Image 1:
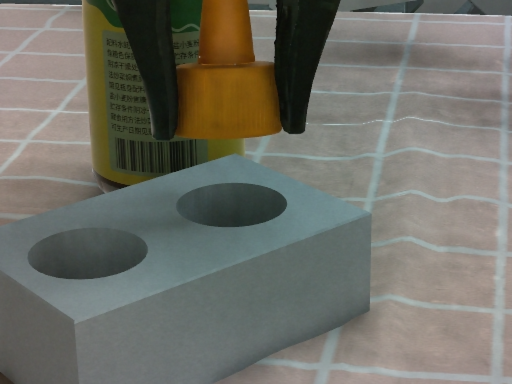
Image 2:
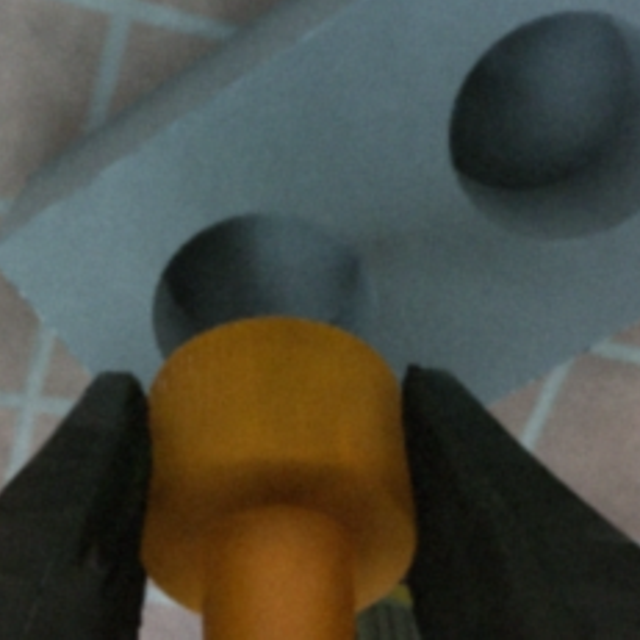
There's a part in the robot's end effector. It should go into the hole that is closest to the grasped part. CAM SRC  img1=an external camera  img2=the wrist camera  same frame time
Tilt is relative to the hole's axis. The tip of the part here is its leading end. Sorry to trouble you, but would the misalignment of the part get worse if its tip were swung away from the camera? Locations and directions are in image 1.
No

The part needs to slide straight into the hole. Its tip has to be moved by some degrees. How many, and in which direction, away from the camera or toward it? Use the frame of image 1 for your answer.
14 degrees, away from the camera.
